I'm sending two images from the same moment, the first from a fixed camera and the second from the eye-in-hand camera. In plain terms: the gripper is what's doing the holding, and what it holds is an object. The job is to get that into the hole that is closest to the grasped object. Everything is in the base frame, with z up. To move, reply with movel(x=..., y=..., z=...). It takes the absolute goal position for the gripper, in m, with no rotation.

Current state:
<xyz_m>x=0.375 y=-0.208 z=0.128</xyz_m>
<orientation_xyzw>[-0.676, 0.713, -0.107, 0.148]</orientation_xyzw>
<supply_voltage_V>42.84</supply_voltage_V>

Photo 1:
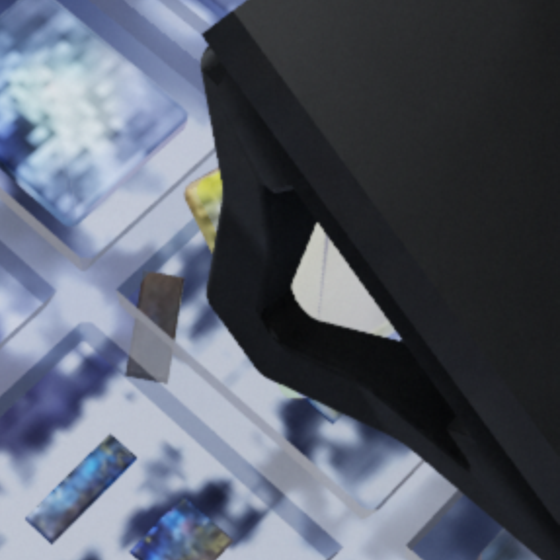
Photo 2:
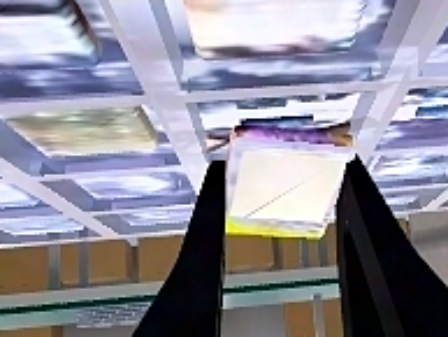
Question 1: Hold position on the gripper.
movel(x=0.375, y=-0.208, z=0.128)
